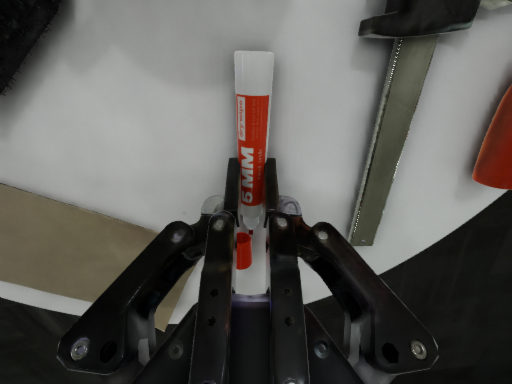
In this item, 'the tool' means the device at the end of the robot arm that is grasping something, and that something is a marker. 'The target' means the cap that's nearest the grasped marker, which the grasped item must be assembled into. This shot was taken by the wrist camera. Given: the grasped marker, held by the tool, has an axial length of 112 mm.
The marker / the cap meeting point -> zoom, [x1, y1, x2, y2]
[200, 190, 300, 290]
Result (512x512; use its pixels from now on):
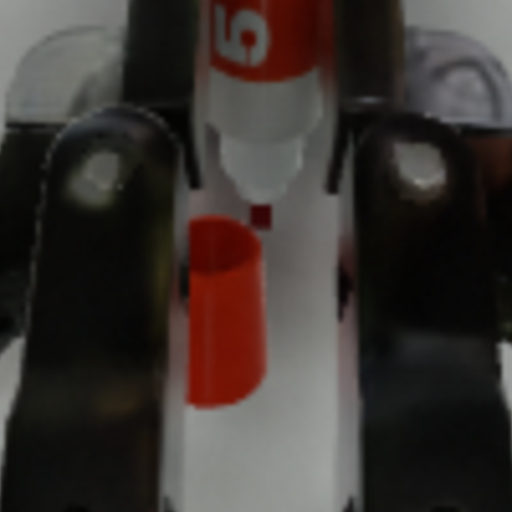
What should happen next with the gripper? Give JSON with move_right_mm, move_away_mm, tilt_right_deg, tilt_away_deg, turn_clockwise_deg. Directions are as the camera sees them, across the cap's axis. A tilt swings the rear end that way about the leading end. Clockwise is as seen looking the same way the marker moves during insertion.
{"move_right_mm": -7.1, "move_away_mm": -1.5, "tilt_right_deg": 1, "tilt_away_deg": 5, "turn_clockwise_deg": 0}
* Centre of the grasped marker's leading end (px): (260, 221)
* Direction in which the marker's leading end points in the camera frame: [-0.03, 0.84, 0.54]
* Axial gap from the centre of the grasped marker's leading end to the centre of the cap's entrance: 3.5 mm
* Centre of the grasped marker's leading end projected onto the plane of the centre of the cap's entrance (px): (259, 240)
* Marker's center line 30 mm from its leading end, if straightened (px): (267, 42)
